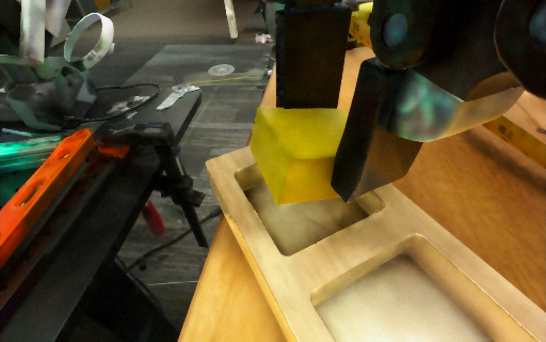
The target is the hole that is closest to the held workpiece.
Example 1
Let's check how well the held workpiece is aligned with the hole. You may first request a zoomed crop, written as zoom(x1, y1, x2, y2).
zoom(170, 90, 410, 330)
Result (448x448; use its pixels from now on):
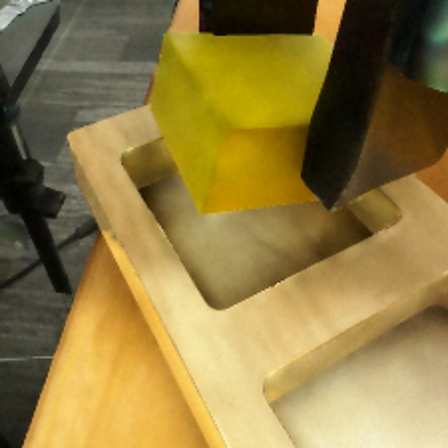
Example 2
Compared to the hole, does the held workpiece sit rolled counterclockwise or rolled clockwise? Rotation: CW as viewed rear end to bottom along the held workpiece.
Clockwise
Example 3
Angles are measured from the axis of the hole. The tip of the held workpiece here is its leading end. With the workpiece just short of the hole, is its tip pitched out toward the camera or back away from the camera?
Out toward the camera
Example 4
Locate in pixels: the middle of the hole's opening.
(252, 184)
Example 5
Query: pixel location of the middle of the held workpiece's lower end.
(256, 150)
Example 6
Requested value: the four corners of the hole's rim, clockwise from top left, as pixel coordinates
(116, 156), (278, 95), (409, 216), (213, 317)
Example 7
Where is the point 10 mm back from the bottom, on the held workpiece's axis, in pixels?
(271, 103)
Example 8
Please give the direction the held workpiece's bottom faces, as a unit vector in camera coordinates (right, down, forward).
[-0.19, 0.78, 0.60]
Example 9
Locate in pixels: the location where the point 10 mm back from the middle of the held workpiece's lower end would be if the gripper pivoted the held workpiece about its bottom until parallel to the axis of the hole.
(258, 106)
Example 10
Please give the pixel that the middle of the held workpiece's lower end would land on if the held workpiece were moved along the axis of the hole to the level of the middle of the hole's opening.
(254, 176)
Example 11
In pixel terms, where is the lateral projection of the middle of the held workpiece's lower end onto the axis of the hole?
(253, 157)
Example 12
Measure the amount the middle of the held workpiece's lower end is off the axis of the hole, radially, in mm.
2
